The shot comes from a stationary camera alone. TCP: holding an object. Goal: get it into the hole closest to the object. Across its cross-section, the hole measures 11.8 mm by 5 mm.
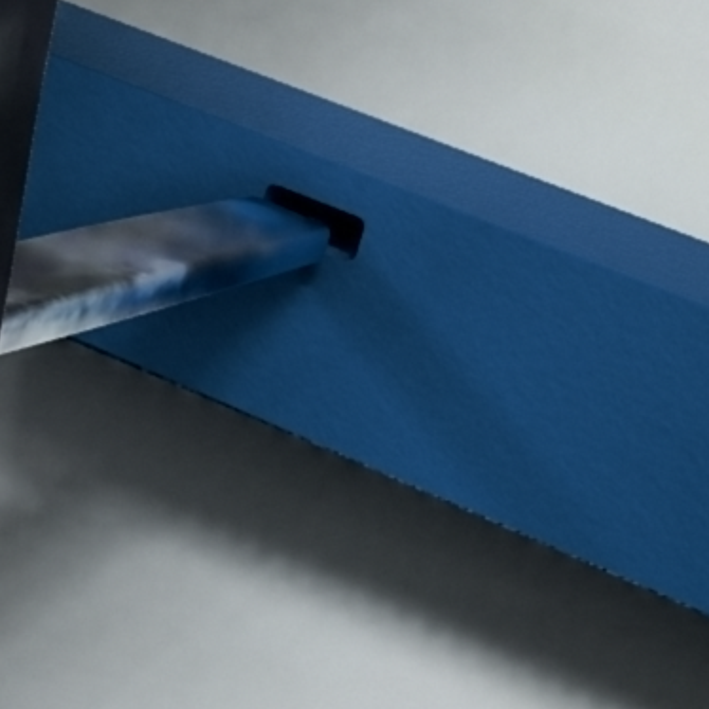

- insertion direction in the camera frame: [0.38, -0.10, 0.92]
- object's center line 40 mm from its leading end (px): (78, 282)
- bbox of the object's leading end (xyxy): [241, 192, 335, 263]
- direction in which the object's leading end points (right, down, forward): [0.39, -0.12, 0.91]
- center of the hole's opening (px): (310, 223)
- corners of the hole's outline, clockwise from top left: (268, 181), (366, 219), (353, 265), (255, 225)
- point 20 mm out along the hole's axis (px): (218, 244)

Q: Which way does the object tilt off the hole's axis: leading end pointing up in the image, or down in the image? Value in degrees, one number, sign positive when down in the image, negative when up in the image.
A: -1
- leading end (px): (288, 227)

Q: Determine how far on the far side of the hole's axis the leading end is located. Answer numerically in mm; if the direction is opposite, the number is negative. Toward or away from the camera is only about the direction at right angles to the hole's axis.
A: +1.8

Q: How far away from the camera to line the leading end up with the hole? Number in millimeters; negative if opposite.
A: -1.8
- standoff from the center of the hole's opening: 1.7 mm
